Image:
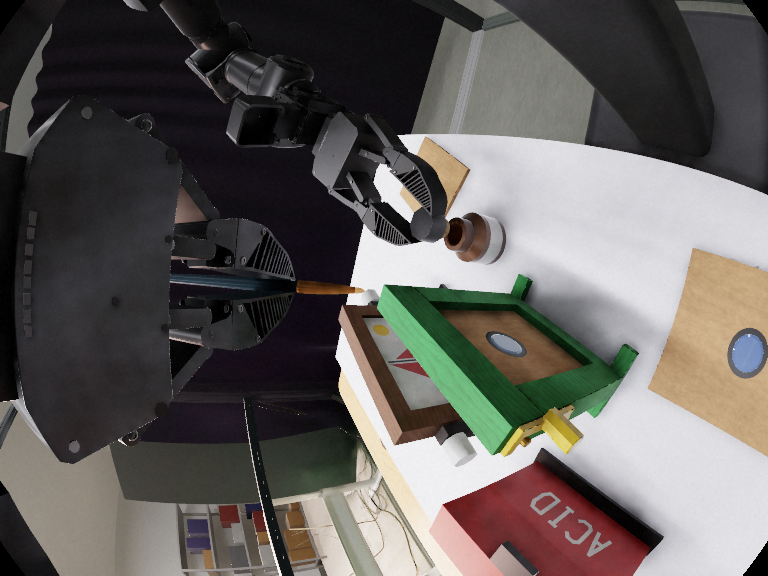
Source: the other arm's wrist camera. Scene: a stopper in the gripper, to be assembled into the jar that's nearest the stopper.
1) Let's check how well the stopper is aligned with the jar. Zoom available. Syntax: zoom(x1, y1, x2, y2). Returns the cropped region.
zoom(410, 190, 510, 290)
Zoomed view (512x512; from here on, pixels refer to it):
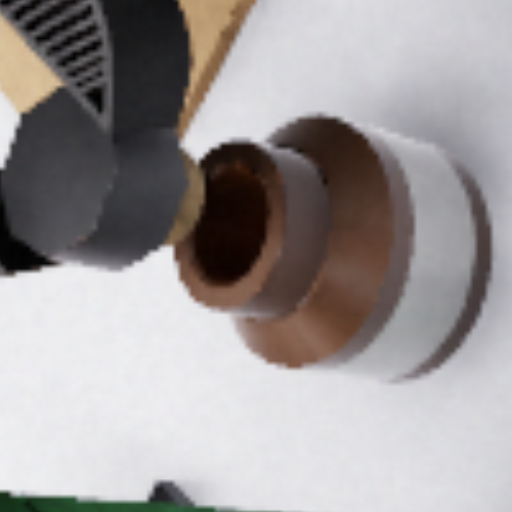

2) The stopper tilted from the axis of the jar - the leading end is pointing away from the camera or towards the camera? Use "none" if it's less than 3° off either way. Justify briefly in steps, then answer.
Leading end at (168, 197)
20 mm back along its center line: (92, 178)
If it were straight, that would be at (83, 179)
The difference has a component of 7.8 px towards the camera
At about 3.08 px/mm, that's 7.8 / 3.08 = 2.5 mm
Its back end leans asin(2.5 / 20) = 7° that way, so its leading end points away from the camera
Answer: away
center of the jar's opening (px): (226, 224)
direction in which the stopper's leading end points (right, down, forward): [0.81, 0.05, 0.58]
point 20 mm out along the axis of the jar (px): (145, 207)
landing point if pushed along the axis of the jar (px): (222, 209)
